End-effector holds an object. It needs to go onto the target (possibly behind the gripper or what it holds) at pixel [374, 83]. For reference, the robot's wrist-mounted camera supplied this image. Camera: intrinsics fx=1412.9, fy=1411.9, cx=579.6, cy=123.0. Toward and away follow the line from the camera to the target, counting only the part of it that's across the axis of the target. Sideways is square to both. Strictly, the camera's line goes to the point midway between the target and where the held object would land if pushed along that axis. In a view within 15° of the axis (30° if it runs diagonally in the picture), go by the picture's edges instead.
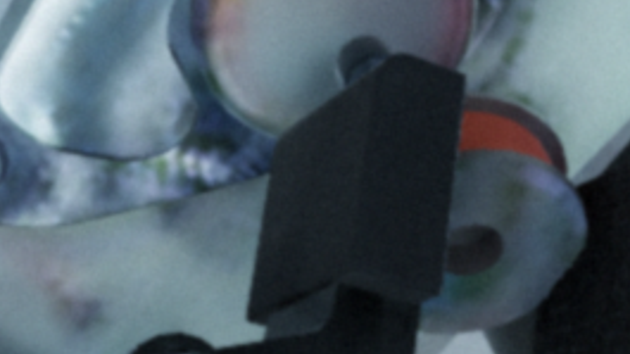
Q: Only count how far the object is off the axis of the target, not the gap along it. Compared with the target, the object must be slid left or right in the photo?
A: Left
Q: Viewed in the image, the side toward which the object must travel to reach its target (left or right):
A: Left
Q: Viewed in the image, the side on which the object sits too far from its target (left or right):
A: Right
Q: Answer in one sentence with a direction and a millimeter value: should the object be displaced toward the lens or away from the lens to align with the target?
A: It should be displaced 9.9 mm toward the lens.
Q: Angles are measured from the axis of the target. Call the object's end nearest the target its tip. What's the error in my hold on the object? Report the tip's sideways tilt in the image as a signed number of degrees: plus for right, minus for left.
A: 11°
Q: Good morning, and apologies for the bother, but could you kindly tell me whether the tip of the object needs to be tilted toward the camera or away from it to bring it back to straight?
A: Away
